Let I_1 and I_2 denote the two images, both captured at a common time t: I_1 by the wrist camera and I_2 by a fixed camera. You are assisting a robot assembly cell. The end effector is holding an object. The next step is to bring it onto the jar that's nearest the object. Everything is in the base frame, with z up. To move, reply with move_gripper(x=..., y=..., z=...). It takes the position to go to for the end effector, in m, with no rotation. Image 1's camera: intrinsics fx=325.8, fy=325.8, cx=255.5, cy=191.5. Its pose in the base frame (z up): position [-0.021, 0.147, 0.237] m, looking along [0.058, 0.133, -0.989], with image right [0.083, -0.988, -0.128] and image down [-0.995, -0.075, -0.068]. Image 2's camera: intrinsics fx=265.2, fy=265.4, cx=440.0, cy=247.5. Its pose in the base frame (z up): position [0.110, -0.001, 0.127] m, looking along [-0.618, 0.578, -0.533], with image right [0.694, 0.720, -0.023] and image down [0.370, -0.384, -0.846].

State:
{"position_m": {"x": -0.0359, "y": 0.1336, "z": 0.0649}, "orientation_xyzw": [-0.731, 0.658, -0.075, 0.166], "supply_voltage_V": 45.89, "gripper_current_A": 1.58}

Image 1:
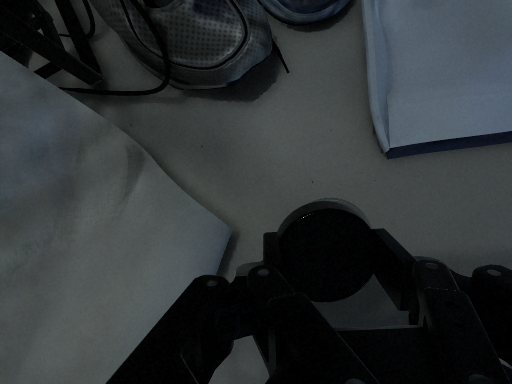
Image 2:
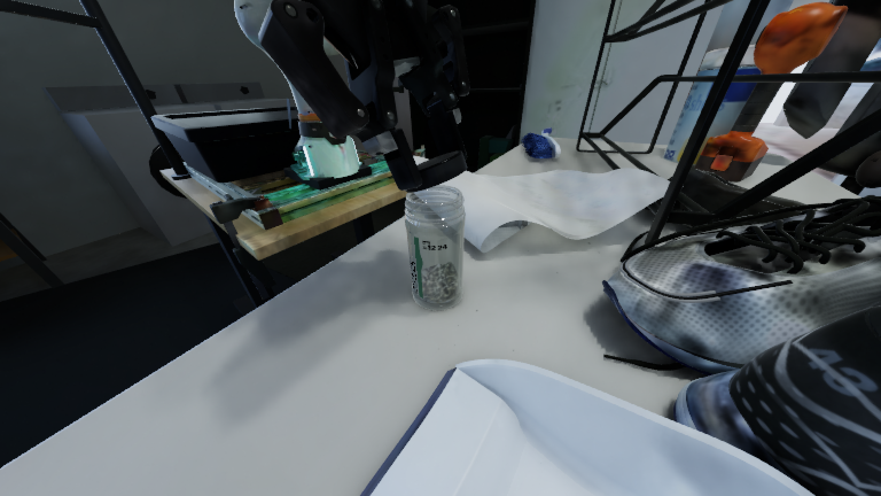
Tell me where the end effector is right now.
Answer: {"x": -0.0359, "y": 0.1336, "z": 0.0649}
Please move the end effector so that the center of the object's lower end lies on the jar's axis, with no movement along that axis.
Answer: move_gripper(x=-0.0322, y=0.1276, z=0.0649)
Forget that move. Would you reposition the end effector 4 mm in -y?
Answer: move_gripper(x=-0.0359, y=0.1296, z=0.0649)
